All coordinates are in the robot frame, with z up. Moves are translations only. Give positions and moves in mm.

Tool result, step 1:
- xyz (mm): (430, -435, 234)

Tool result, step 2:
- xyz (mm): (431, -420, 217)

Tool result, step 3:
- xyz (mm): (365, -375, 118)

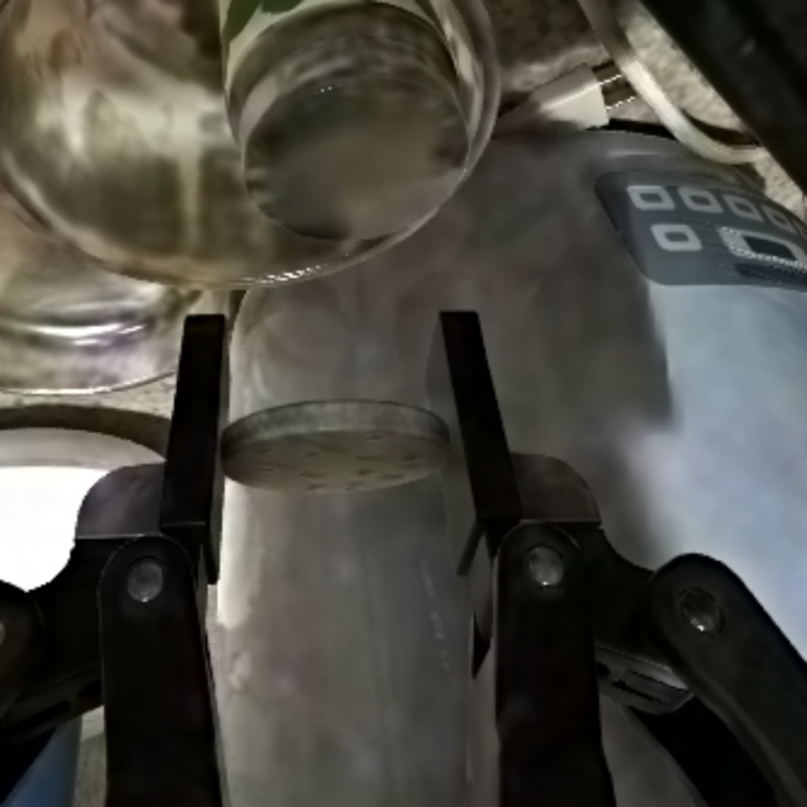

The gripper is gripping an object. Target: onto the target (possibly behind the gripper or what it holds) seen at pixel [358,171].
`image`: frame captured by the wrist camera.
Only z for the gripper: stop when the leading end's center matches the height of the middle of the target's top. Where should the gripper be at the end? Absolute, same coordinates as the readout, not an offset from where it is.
(365, -375, 84)
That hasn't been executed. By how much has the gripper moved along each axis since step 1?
(-65, 60, -116)
